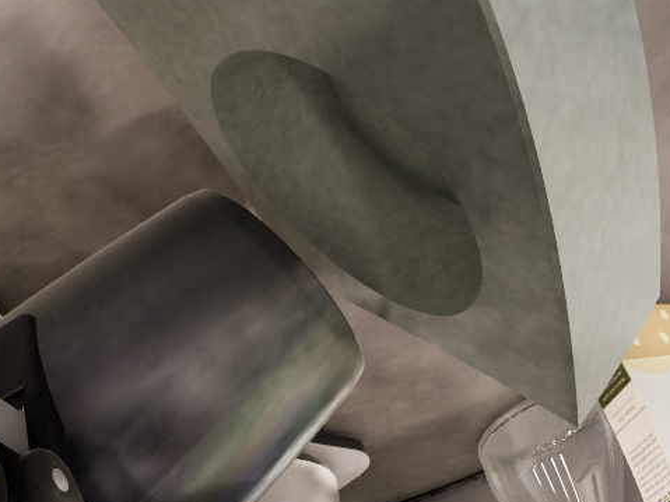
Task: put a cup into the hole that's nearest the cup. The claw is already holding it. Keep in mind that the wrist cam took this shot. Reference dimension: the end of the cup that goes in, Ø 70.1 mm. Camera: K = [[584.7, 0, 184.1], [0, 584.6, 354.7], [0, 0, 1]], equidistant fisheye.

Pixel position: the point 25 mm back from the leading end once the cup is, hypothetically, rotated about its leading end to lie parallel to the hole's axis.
[207, 357]

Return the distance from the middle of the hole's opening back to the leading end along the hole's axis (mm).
18.0 mm

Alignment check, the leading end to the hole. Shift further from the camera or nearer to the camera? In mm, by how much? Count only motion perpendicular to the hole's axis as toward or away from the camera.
Nearer, 22.4 mm

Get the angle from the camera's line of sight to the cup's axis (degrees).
77 deg

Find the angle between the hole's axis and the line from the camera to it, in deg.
66 deg

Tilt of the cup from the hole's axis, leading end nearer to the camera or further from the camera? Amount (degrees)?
Nearer, 1 deg

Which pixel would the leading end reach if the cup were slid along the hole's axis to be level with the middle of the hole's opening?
[326, 233]

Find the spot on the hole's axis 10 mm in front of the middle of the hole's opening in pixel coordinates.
[306, 224]

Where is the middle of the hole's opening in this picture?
[336, 193]

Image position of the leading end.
[278, 283]

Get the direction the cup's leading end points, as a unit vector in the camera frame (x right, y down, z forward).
[0.74, -0.67, 0.02]

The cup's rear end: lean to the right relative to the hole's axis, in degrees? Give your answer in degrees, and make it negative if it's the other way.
-4

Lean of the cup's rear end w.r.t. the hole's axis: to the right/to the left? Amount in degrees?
Left, 4 deg

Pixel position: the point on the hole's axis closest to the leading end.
[281, 250]

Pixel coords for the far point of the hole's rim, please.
[301, 234]
